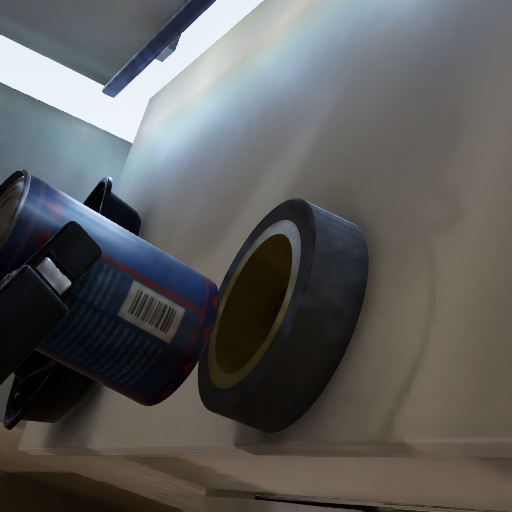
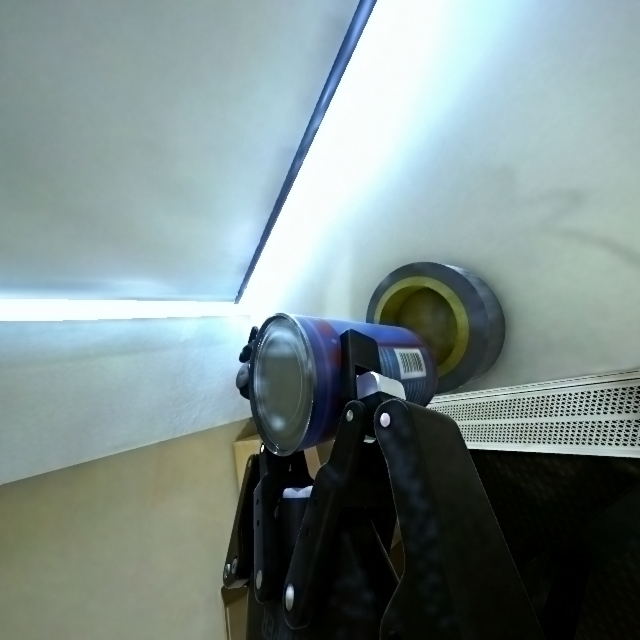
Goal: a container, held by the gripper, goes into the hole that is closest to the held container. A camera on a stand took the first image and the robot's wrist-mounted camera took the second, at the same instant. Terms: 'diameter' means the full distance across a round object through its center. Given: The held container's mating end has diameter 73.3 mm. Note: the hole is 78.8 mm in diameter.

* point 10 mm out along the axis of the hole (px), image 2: [405, 328]
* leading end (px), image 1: [177, 342]
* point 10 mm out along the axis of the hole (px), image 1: [235, 295]

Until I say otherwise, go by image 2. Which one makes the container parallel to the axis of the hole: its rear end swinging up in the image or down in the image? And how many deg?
down, 6°
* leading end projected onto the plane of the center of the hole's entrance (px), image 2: [414, 364]

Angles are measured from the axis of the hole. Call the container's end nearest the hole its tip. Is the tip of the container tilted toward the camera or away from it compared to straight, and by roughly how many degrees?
Away from the camera, 5°
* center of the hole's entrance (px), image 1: [252, 303]
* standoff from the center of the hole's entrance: 28.3 mm
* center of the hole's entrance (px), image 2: [412, 328]
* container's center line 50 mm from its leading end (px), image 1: [96, 297]
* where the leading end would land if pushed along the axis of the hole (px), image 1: [224, 361]
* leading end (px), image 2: [394, 369]
